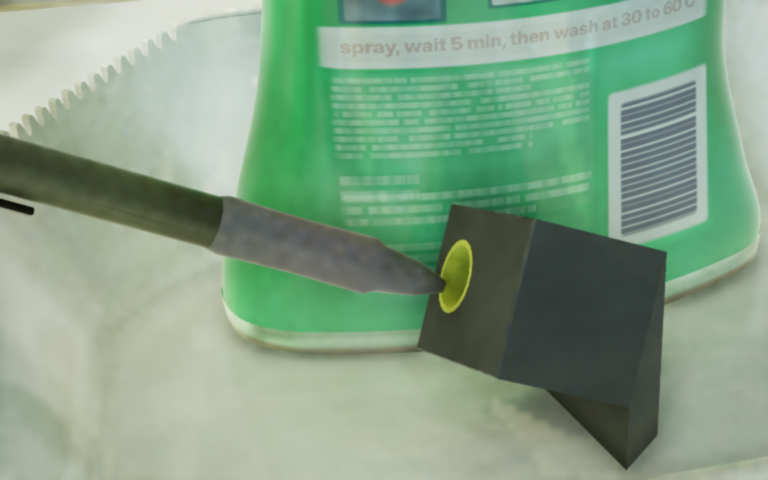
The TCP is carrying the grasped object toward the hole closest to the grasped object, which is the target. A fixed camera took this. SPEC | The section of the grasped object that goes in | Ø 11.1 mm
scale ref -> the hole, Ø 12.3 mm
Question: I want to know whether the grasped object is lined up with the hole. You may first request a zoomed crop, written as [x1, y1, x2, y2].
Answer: [250, 160, 490, 400]
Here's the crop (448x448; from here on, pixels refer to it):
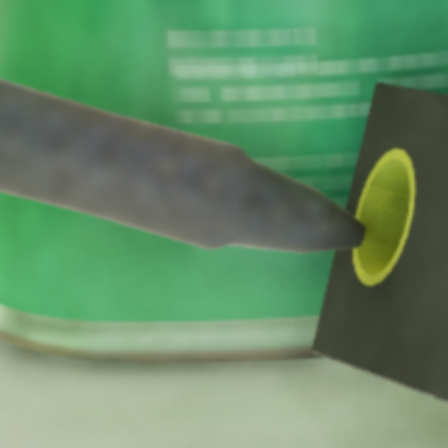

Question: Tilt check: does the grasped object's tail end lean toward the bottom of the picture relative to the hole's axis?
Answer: No

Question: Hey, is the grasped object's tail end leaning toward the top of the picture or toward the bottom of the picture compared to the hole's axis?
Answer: Up

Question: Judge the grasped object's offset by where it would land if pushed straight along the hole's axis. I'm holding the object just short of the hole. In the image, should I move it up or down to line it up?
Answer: up

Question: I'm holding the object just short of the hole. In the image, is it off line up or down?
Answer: down

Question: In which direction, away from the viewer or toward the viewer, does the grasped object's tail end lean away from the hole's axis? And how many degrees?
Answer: Toward, 1 degree

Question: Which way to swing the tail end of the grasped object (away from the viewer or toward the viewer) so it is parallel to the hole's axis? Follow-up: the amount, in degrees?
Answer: Away, 1 degree

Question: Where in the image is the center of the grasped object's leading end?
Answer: [359, 235]

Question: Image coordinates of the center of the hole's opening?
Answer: [383, 217]

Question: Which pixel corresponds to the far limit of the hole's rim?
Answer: [360, 211]

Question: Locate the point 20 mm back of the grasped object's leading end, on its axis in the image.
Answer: [185, 187]

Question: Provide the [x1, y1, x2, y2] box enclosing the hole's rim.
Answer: [357, 158, 410, 275]

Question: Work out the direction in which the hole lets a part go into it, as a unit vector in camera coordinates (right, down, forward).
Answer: [0.91, 0.22, 0.36]

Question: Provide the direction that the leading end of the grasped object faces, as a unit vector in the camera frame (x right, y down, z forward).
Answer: [0.90, 0.25, 0.37]

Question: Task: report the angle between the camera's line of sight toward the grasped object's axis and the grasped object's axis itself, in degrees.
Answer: 67 degrees

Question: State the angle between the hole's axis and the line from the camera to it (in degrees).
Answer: 67 degrees

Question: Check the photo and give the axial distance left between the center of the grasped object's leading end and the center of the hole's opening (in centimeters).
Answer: 0.18 cm

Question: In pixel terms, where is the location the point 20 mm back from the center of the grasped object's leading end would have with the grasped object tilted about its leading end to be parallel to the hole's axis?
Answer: [183, 194]

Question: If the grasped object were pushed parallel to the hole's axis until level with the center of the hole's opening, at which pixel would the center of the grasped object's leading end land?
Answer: [375, 239]
